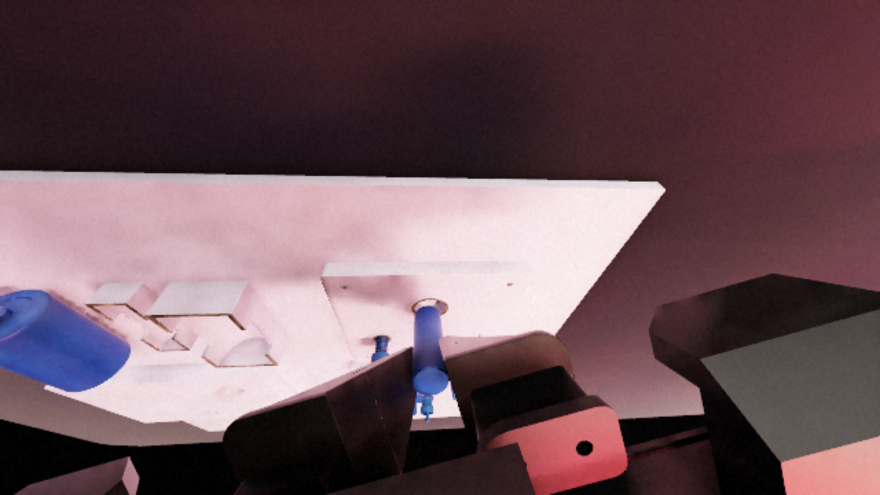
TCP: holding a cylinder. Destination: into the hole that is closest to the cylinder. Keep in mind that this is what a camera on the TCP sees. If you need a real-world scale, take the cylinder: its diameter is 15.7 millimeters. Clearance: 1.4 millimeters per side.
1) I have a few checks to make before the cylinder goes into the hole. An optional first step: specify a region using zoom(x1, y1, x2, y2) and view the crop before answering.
zoom(330, 280, 500, 450)
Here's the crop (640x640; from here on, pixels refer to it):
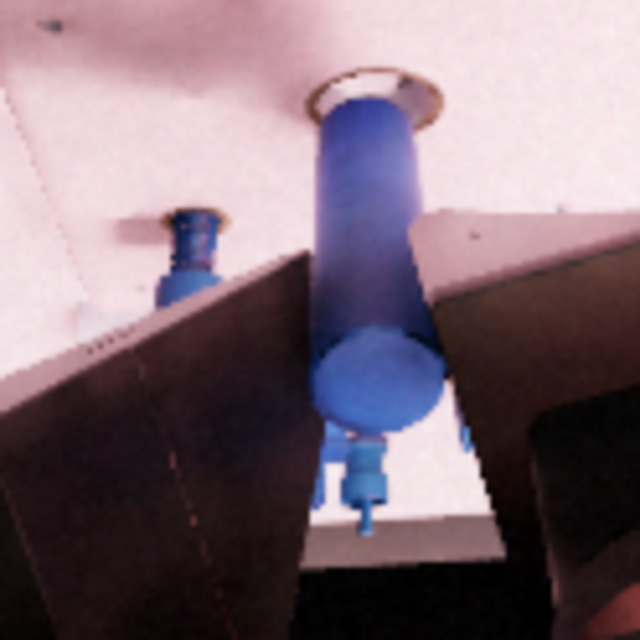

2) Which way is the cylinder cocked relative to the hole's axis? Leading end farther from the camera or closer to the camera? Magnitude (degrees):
Farther, 27 degrees

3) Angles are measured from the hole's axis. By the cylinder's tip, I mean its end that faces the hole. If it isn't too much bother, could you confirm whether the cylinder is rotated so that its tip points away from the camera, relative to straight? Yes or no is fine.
Yes

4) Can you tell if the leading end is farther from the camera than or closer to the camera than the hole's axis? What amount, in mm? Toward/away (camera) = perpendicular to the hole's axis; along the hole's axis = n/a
Farther, 0.3 mm
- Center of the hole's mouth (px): (375, 106)
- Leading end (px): (365, 138)
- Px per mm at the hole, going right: 6.2
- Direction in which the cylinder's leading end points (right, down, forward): [-0.07, -0.32, 0.94]
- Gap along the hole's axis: 5.4 mm
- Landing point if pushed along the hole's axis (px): (364, 107)
